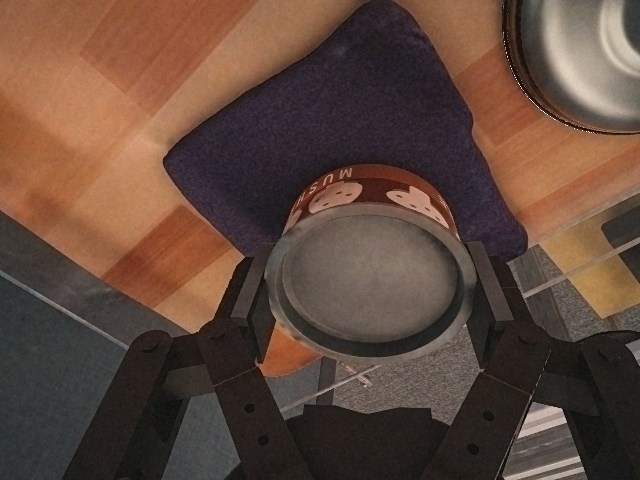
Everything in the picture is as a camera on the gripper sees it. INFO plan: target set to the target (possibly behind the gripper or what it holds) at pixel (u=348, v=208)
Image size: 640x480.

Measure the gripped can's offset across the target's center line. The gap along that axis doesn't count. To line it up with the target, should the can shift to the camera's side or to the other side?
the camera's side

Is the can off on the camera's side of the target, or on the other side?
the other side

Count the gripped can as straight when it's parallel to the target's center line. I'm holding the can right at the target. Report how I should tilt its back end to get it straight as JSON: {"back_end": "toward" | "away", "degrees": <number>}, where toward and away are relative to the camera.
{"back_end": "away", "degrees": 4}

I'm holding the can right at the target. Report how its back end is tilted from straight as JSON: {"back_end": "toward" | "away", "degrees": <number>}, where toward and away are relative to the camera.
{"back_end": "toward", "degrees": 4}

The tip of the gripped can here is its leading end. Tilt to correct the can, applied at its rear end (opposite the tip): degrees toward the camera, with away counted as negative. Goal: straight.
-4°

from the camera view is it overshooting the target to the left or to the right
to the right
